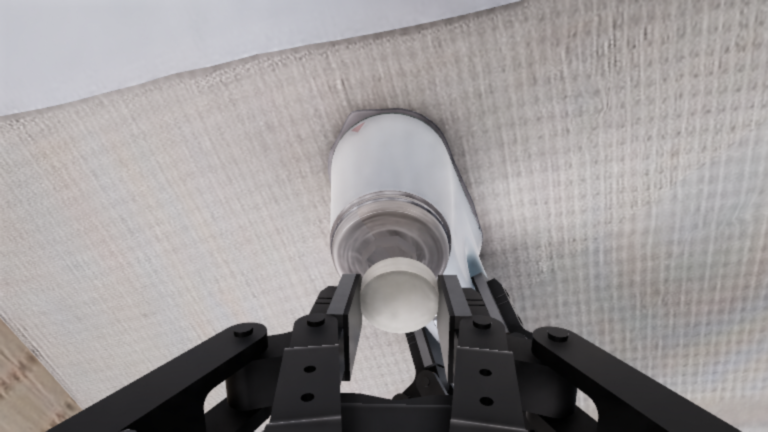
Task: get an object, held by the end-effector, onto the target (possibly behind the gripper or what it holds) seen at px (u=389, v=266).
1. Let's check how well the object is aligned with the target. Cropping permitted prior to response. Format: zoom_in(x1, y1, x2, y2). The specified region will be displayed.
zoom_in(340, 220, 470, 350)
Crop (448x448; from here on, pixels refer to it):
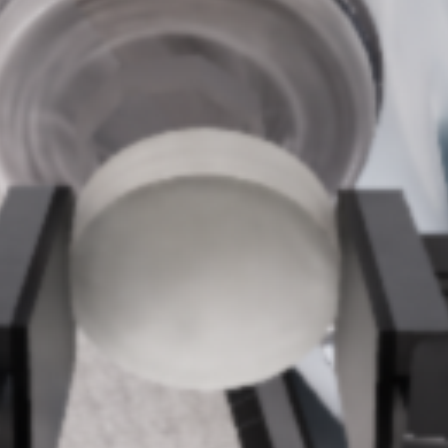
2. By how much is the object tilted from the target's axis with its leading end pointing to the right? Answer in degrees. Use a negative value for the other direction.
0
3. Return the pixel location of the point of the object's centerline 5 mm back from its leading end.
[204, 268]
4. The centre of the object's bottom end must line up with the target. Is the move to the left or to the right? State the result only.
left
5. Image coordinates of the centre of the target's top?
[171, 160]
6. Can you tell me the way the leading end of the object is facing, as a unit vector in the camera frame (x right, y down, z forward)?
[0.03, -0.48, 0.88]
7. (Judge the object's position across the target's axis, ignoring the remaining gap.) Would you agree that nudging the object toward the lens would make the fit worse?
Yes
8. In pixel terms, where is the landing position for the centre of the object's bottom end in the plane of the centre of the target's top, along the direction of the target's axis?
[203, 144]
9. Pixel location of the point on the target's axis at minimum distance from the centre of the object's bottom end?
[169, 256]
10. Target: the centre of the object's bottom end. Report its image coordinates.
[204, 240]
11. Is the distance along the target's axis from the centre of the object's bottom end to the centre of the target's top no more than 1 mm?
no
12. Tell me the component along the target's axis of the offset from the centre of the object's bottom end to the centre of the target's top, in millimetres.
18.4 mm
